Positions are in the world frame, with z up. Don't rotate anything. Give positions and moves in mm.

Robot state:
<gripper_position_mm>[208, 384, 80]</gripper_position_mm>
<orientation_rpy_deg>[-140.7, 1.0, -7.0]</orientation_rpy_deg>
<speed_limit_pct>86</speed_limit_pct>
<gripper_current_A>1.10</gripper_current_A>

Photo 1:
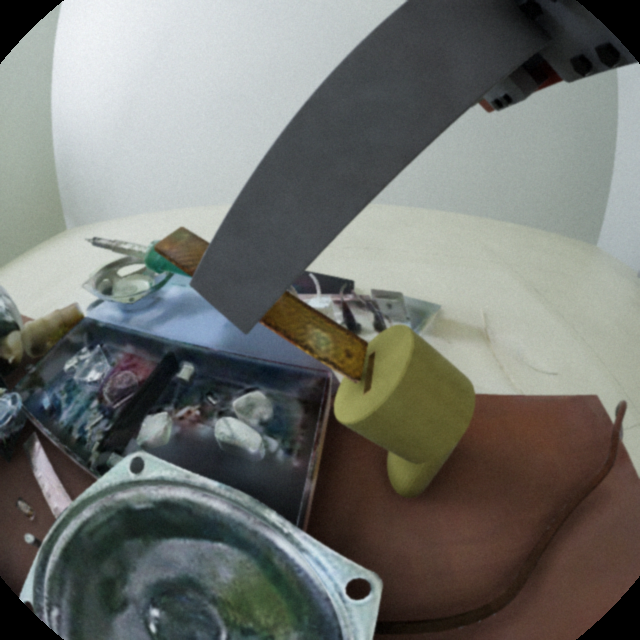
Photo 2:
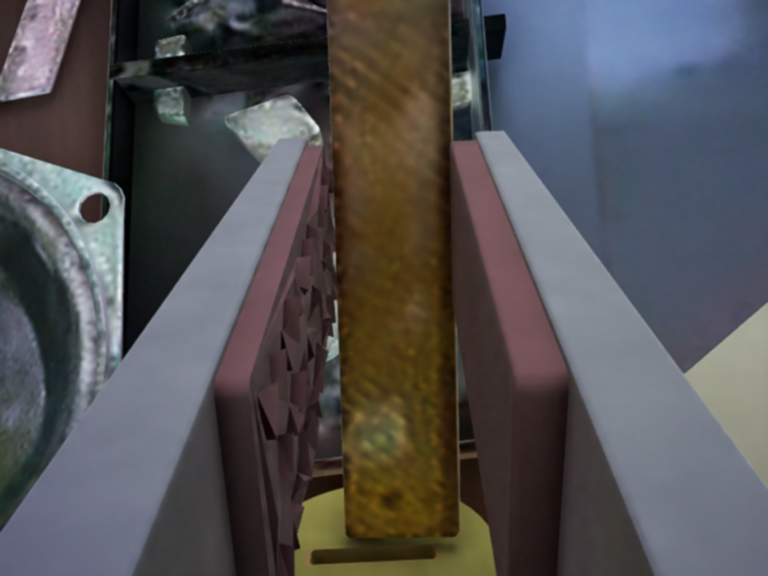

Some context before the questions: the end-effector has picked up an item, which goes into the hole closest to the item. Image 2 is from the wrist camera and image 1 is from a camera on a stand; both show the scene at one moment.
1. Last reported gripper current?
1.10 A

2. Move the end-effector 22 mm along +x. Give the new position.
[230, 384, 80]
